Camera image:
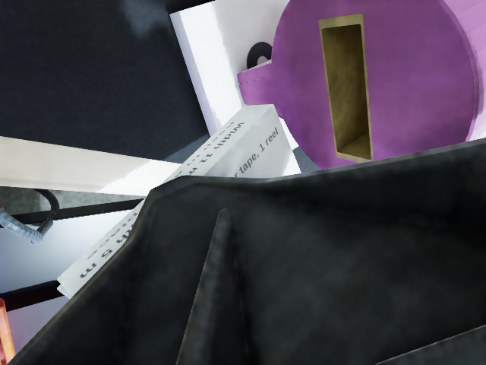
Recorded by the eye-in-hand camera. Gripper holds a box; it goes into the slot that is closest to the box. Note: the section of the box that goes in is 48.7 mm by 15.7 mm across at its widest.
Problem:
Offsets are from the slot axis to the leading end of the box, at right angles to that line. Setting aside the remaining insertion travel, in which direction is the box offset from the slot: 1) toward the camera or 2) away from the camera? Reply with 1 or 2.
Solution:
2
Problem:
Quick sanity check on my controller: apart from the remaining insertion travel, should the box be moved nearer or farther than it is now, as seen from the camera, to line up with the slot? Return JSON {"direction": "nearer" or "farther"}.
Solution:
{"direction": "nearer"}
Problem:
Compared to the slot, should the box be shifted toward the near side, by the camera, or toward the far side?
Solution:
Toward the near side, 27 mm.
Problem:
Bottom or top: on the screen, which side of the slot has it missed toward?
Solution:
bottom
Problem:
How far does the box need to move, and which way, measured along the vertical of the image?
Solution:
5 mm toward the top
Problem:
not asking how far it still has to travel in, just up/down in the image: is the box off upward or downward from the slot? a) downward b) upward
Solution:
a
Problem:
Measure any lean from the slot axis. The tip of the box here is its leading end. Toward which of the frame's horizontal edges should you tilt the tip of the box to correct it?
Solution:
Toward the bottom edge
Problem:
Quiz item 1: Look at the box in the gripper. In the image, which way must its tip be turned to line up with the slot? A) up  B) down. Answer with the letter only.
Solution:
B
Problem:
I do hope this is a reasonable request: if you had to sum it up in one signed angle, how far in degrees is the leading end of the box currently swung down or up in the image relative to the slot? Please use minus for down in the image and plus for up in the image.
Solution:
+14.5°
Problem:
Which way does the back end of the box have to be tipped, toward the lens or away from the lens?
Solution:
Away from the lens
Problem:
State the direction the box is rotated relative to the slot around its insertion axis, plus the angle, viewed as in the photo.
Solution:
counterclockwise, 1.9°
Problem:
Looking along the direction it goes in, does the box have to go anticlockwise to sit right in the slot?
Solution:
No
